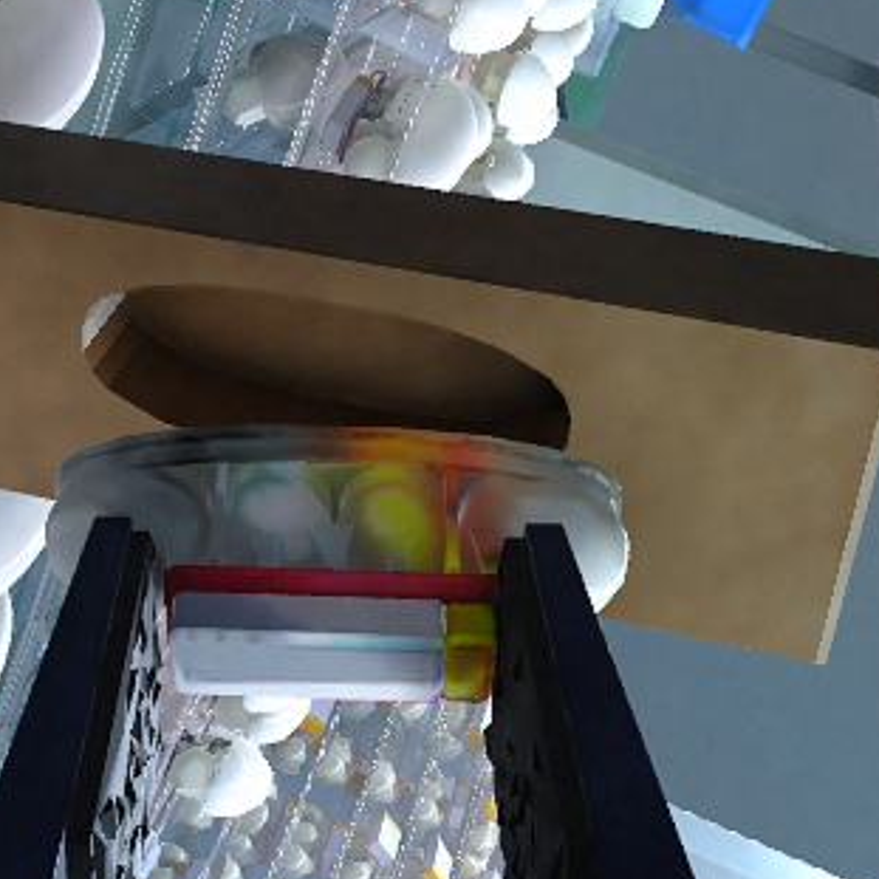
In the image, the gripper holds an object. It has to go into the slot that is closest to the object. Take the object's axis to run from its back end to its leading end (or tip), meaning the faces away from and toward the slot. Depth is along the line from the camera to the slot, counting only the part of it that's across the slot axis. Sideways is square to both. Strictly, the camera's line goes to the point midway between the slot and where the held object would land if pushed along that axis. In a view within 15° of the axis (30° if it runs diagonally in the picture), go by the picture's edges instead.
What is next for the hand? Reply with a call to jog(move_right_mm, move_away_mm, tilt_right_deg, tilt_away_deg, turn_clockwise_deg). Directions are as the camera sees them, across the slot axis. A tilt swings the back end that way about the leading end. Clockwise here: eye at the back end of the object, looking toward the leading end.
jog(-7.8, 11.4, -17, -4, 0)

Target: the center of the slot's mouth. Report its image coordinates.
(317, 384)

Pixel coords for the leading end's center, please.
(335, 497)

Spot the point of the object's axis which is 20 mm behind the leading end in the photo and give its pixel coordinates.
(330, 645)

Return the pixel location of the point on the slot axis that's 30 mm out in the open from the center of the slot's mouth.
(238, 528)

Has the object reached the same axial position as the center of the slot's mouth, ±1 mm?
no

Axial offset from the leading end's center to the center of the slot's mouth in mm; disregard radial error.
31.2 mm

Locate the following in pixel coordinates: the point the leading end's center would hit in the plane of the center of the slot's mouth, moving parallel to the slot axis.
(409, 345)

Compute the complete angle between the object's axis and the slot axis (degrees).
17.8 degrees
